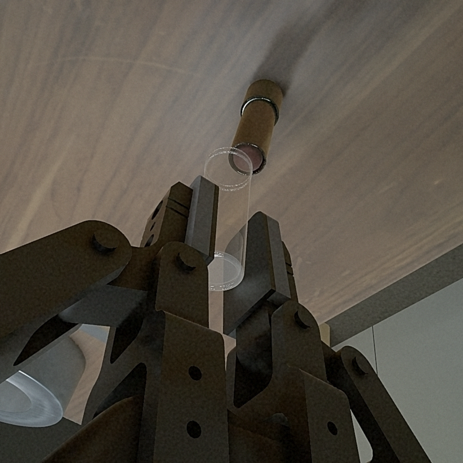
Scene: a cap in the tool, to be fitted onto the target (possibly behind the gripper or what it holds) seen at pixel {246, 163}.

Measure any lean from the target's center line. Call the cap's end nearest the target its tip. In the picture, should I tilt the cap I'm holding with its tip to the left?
No

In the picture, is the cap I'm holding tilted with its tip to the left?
Yes

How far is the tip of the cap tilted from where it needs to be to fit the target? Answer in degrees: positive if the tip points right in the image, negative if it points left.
-6°

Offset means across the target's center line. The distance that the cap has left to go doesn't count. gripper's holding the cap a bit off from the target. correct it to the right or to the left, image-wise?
to the right

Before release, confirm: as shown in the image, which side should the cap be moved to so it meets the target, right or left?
Right
